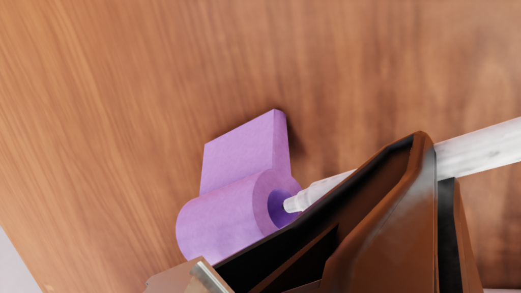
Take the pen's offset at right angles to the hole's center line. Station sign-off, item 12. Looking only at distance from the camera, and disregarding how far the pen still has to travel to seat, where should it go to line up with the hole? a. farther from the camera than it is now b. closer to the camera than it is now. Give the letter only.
a
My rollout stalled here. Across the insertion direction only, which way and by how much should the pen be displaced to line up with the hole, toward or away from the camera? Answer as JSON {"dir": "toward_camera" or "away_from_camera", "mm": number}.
{"dir": "away_from_camera", "mm": 5}
